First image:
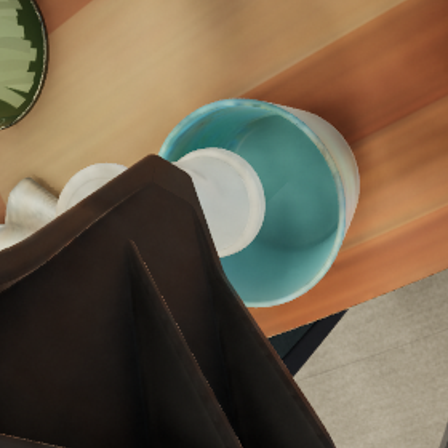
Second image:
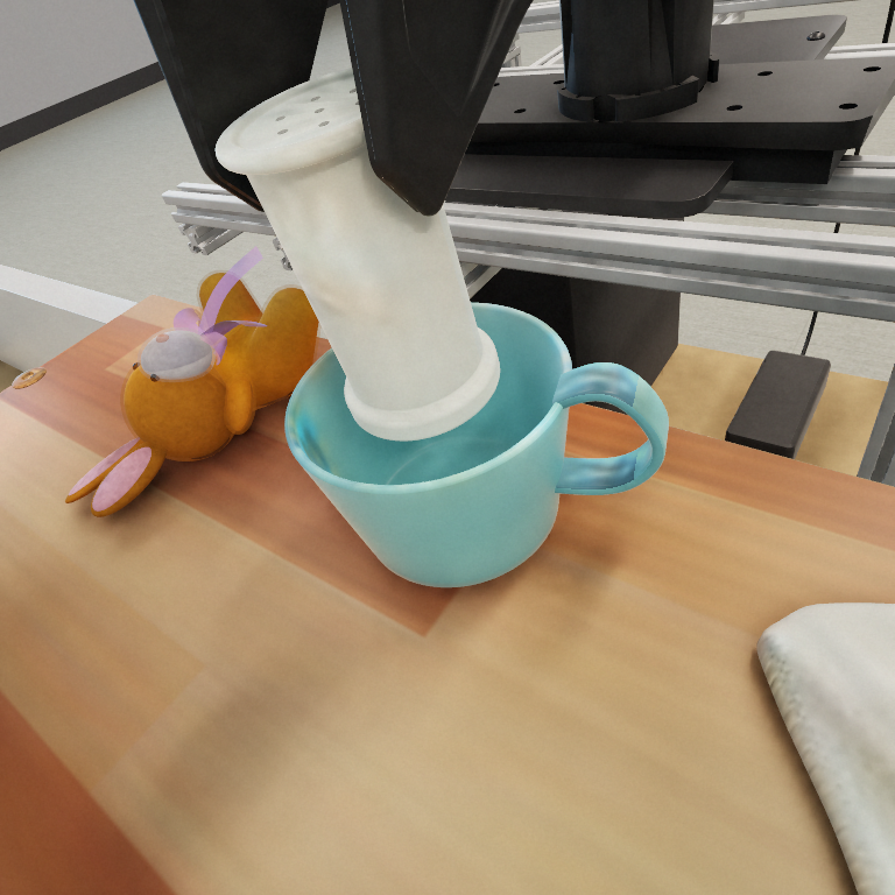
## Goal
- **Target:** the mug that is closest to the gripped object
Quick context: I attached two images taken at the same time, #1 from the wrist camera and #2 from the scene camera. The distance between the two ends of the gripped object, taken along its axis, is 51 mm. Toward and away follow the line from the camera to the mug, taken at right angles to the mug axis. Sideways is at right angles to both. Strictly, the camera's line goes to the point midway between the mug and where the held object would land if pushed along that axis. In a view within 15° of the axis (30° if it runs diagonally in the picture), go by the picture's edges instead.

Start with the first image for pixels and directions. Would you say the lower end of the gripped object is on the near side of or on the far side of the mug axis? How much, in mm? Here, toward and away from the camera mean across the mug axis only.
4 mm to the far side
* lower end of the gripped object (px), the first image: (216, 201)
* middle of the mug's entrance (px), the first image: (241, 206)
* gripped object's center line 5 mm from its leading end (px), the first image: (208, 204)
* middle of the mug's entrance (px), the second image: (423, 381)
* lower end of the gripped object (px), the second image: (425, 386)
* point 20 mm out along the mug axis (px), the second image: (397, 294)
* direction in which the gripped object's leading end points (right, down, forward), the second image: [0.26, 0.67, 0.70]
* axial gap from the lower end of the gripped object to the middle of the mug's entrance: 3 mm
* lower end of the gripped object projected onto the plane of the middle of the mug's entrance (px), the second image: (428, 399)
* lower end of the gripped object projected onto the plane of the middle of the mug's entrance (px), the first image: (221, 199)
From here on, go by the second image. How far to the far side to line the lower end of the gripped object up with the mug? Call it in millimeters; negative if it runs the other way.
6
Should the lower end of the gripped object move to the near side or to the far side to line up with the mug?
far side
